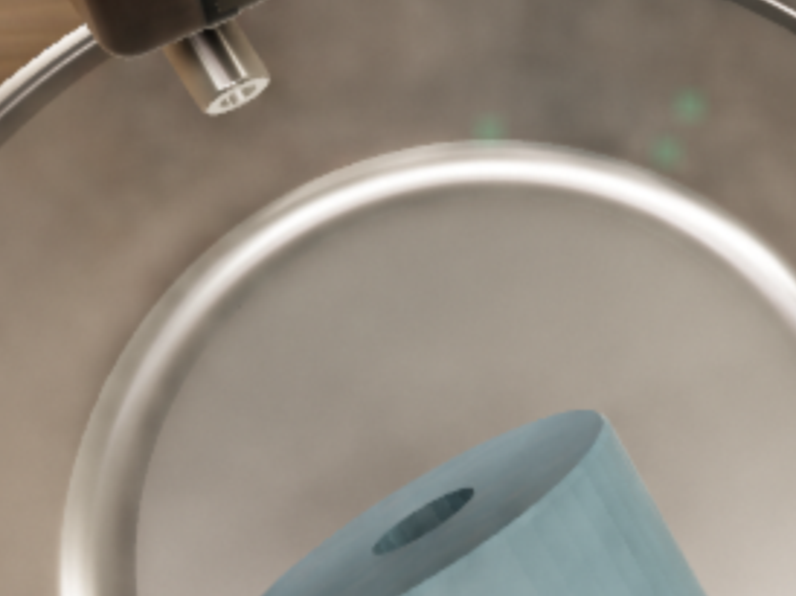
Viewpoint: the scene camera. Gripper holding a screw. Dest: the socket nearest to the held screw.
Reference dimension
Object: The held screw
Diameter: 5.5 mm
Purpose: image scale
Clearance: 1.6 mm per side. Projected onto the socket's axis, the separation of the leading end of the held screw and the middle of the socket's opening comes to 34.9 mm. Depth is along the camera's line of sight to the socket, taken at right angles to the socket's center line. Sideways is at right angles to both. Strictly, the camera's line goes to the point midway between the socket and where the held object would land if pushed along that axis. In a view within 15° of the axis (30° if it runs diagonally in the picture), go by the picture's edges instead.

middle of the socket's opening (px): [423, 520]
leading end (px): [238, 96]
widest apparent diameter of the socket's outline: 120 px
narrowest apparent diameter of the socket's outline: 25 px
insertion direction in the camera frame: [0.47, 0.87, 0.14]
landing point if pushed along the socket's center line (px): [468, 491]

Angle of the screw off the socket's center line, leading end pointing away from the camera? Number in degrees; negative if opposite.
-9

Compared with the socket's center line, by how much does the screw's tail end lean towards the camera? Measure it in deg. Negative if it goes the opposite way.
-9

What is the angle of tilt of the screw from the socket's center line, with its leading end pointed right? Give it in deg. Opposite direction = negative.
2

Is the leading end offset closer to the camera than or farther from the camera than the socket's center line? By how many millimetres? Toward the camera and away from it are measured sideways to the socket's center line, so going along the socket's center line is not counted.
farther, 0.2 mm
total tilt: 10°
